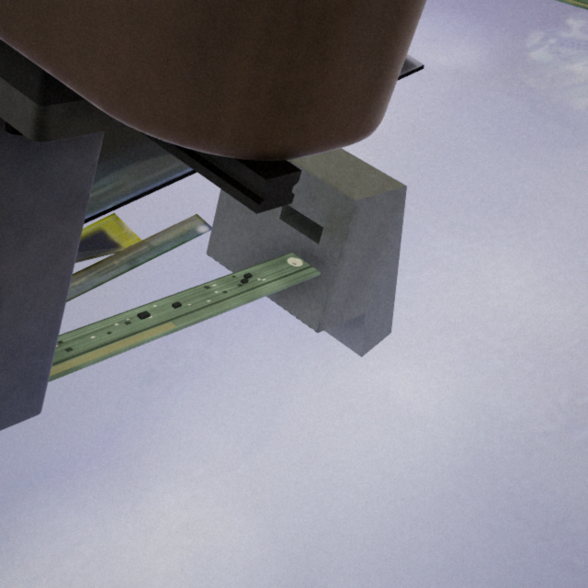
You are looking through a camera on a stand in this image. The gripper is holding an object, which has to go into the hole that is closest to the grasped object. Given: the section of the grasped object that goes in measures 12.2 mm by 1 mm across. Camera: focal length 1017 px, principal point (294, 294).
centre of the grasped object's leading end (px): (305, 263)
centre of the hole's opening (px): (301, 223)
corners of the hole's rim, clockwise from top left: (283, 202), (323, 227), (318, 244), (279, 218)
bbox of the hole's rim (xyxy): [279, 202, 323, 244]
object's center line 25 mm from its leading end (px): (248, 284)
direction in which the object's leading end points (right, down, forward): [0.65, -0.26, 0.71]
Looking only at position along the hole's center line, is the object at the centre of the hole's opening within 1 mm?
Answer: no
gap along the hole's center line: 7.3 mm
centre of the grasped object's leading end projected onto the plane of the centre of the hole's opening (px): (320, 258)
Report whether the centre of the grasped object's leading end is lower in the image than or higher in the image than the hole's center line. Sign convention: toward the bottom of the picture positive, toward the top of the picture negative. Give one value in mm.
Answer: 12.1
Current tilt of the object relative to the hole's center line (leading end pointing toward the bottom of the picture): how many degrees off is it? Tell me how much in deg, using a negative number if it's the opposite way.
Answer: -1
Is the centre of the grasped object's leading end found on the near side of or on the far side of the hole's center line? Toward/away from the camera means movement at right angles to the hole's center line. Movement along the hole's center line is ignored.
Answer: near side
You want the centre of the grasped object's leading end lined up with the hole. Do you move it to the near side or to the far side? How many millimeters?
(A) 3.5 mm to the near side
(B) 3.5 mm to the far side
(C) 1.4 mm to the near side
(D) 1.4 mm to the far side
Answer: B
